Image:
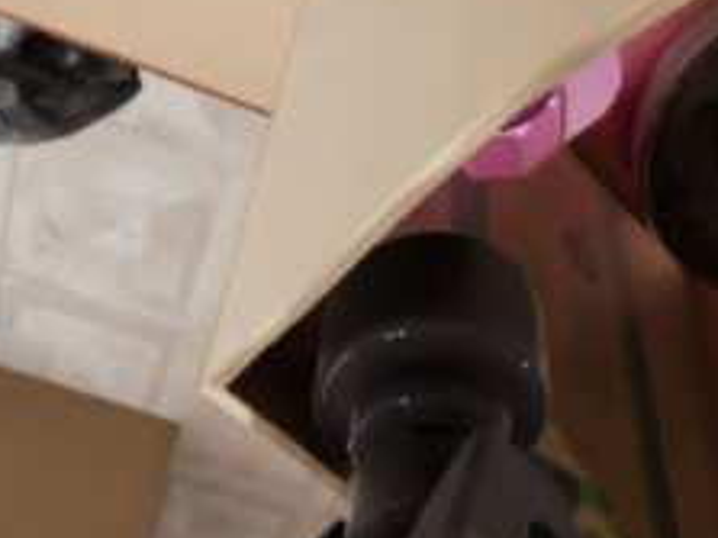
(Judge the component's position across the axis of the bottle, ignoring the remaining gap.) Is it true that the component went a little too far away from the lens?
Yes

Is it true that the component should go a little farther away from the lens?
No

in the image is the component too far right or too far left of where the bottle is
too far left
